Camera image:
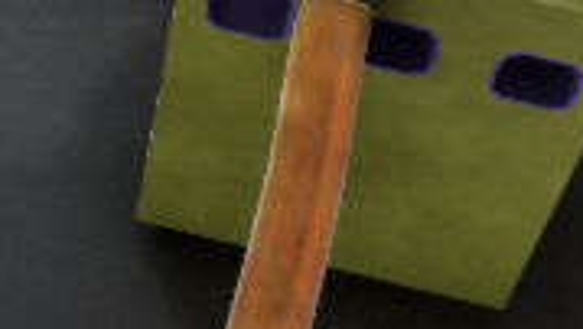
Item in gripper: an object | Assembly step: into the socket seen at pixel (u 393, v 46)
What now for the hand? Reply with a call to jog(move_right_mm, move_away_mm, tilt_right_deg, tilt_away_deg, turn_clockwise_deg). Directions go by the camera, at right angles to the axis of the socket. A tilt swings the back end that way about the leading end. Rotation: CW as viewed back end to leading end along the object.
jog(8.4, 7.1, -1, 6, 0)
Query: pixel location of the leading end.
(334, 12)
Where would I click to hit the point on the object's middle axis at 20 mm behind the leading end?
(311, 127)
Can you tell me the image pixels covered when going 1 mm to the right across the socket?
7.6
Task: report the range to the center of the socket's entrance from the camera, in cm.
29.4 cm
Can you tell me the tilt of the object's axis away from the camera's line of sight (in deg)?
44
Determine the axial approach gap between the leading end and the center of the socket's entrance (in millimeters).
2.5
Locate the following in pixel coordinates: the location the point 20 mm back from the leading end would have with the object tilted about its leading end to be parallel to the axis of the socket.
(305, 137)
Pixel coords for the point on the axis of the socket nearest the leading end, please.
(390, 61)
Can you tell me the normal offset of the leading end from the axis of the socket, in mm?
11.0
